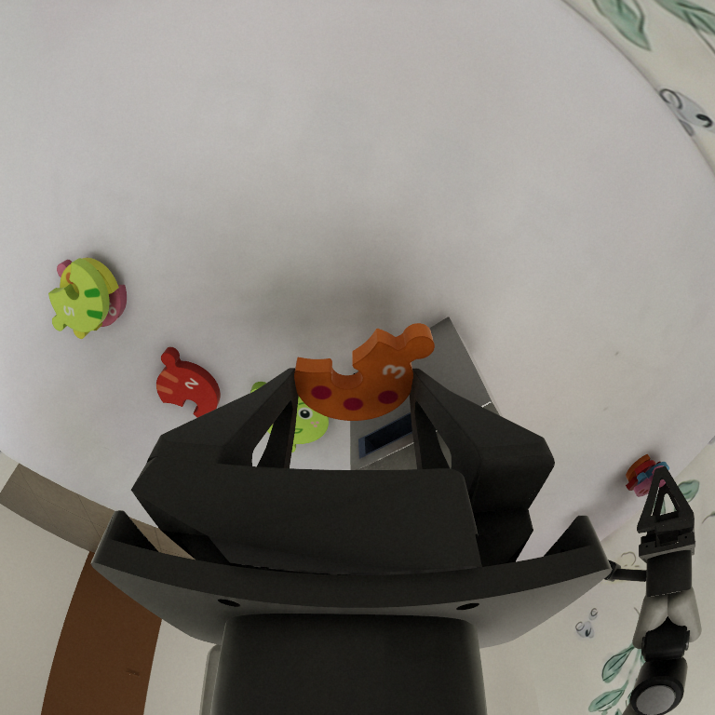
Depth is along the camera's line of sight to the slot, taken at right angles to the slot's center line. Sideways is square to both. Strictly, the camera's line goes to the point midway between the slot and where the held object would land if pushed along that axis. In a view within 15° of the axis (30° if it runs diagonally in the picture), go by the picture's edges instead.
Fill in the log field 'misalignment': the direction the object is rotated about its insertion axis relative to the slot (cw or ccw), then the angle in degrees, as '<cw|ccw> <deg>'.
cw 5

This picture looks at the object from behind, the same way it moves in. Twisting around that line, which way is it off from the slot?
Clockwise.

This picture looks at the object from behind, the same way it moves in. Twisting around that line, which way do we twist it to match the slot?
Counterclockwise.

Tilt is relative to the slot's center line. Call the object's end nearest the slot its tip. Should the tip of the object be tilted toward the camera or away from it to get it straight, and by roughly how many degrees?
Toward the camera, 6°

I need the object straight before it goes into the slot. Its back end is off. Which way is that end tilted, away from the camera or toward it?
Toward the camera.

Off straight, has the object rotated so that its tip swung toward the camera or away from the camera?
Away from the camera
